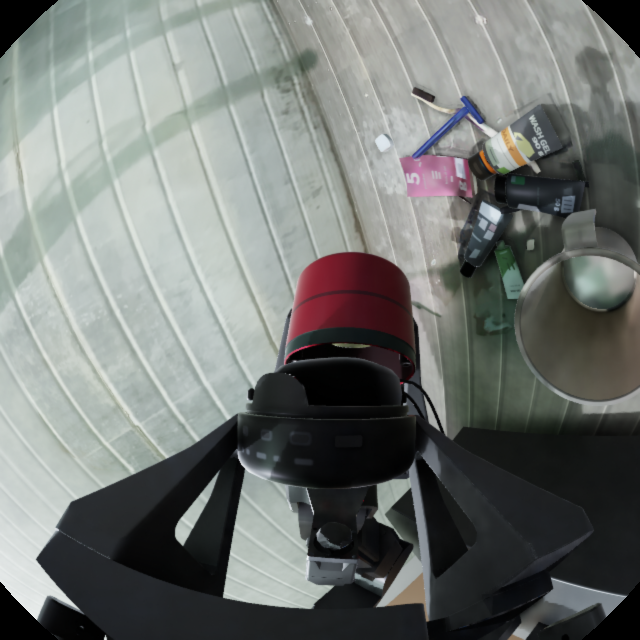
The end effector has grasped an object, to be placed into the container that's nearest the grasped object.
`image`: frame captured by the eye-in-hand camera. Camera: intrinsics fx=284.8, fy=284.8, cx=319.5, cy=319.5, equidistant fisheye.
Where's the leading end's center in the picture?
[337, 362]

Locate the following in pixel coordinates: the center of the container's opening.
[349, 372]

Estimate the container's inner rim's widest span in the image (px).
127 px

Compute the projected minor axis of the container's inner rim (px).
47 px

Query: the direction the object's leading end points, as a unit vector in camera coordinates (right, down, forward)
[0.02, -0.95, 0.30]

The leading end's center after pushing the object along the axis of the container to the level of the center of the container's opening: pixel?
[338, 346]

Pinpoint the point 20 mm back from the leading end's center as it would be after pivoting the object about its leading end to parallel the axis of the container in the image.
[333, 411]

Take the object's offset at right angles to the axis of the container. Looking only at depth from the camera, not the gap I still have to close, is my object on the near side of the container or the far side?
It's on the near side.

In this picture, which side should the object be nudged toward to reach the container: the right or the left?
It should be nudged toward the right.

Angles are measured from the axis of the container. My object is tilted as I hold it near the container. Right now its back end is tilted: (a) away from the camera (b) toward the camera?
a
